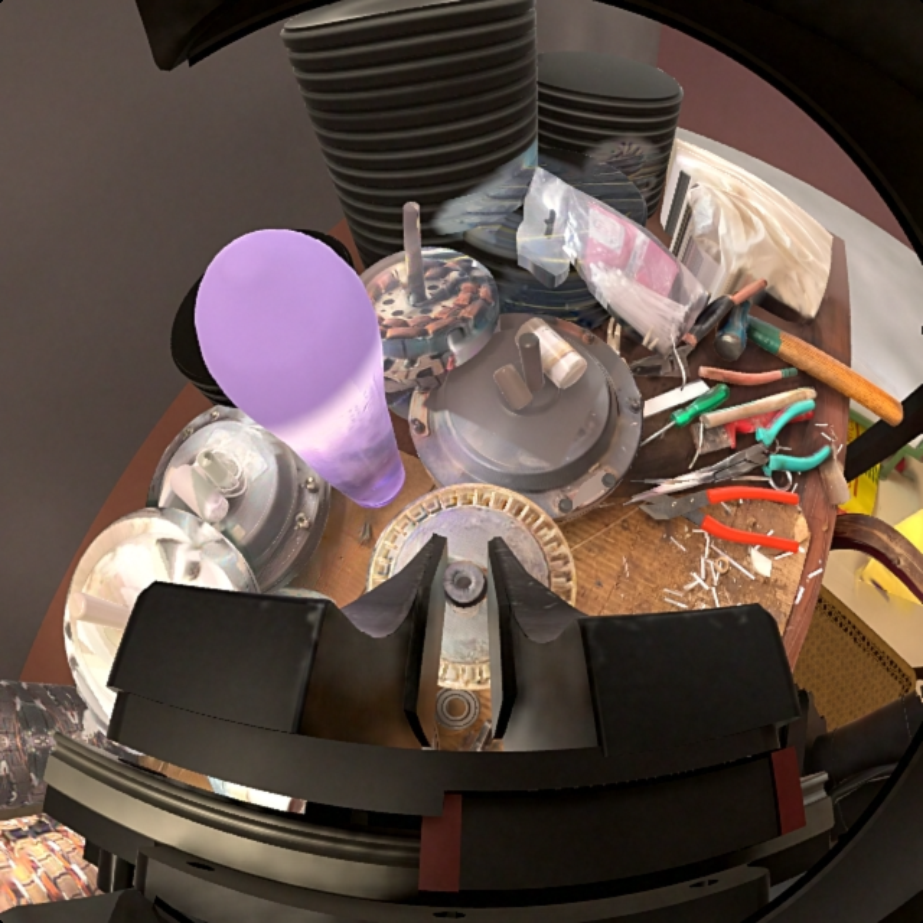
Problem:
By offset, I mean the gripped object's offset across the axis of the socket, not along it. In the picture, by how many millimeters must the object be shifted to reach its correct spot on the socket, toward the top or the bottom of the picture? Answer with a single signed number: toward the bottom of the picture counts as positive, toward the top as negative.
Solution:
-14.6 mm
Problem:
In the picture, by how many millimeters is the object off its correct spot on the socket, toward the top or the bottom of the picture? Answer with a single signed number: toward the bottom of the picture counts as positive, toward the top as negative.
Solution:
+14.6 mm
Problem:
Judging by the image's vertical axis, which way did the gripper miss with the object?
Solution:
Down
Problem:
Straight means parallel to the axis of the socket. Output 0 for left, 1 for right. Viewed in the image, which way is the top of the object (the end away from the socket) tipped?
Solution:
1
